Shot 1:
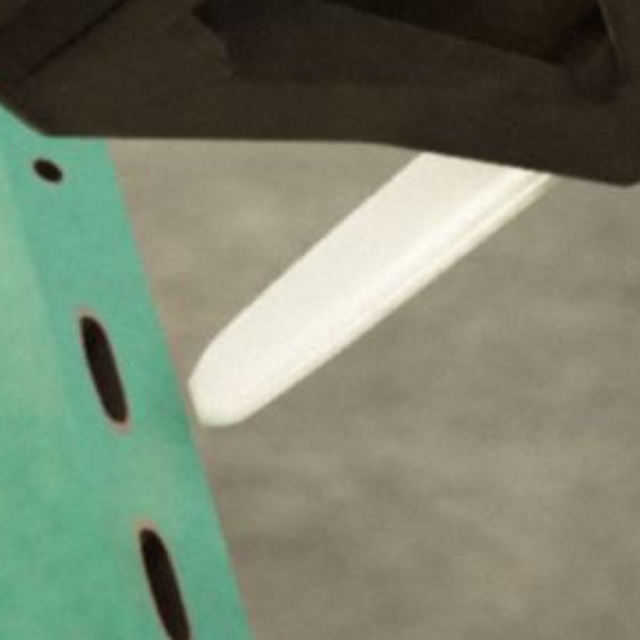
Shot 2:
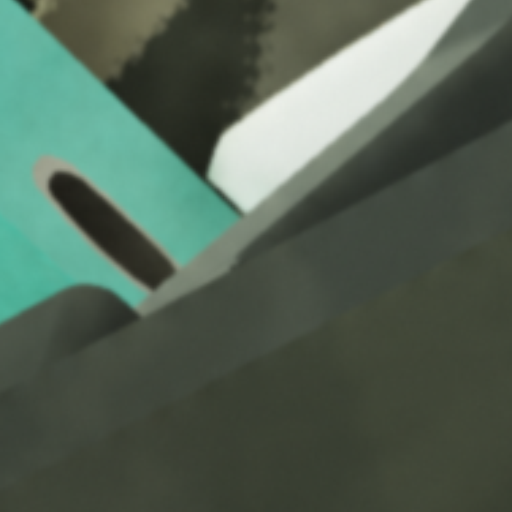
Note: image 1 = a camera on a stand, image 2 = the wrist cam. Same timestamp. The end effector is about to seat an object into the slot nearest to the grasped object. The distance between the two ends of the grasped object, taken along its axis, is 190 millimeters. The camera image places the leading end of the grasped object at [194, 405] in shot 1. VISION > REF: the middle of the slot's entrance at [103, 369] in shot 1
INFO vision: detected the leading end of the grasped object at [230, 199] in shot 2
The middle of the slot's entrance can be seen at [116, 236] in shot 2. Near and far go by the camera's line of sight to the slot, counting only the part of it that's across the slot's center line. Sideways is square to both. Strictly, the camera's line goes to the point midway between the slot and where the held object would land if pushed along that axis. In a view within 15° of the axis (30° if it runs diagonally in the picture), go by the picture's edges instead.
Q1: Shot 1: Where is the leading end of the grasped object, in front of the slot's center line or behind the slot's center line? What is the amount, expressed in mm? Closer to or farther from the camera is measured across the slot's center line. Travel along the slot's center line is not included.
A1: 0.4 mm in front
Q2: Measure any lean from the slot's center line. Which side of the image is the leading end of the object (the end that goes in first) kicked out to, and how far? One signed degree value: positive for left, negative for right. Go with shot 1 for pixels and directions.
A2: 16°
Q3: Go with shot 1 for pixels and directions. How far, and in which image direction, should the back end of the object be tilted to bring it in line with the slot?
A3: 16° to the left
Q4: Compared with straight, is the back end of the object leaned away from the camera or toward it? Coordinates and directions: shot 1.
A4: Away from the camera
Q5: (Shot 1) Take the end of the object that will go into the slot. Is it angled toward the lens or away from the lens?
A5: Toward the lens
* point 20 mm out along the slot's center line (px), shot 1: [191, 236]
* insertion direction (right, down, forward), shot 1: [-0.44, 0.67, 0.60]
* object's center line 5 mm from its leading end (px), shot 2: [274, 174]
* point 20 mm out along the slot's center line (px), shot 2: [272, 211]
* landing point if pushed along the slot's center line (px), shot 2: [209, 202]
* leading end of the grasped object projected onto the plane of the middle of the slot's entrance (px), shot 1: [181, 424]
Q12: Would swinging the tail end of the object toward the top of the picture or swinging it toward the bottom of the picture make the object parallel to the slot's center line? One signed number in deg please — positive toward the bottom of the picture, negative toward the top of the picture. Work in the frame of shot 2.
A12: 16
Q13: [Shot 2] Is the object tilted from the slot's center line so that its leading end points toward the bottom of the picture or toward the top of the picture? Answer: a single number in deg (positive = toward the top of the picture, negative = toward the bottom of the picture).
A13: -16
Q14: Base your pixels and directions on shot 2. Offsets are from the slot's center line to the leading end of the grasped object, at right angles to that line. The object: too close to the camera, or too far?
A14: Too far
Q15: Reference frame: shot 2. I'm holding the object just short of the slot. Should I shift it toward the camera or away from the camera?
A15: I should shift it toward the camera.
